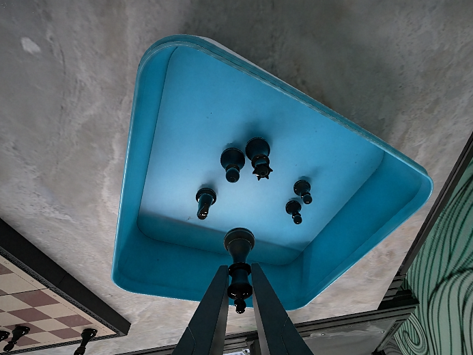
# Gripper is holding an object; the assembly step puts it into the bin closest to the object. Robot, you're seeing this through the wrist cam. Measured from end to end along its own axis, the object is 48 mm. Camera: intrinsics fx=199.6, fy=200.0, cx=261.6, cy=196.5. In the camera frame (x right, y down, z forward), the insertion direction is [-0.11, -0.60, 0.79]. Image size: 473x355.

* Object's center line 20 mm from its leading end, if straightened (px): (240, 264)
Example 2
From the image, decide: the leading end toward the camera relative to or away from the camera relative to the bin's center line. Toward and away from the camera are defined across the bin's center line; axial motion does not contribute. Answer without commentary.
Toward
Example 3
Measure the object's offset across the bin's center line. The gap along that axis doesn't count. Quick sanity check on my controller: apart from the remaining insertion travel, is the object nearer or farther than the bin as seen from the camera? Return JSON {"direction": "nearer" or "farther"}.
{"direction": "nearer"}
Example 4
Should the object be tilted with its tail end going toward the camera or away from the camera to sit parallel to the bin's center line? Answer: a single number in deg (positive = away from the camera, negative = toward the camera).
+5
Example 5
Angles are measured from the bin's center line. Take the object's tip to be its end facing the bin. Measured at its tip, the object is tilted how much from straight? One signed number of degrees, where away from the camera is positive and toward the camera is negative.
+5°
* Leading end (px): (239, 238)
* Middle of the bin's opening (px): (261, 243)
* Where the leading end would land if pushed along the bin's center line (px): (239, 234)
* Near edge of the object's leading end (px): (238, 226)
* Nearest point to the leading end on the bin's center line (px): (262, 247)
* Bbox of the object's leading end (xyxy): [224, 226, 254, 249]
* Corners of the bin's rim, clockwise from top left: (146, 14), (447, 185), (297, 313), (110, 290)
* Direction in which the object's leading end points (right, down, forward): [-0.10, -0.53, 0.84]
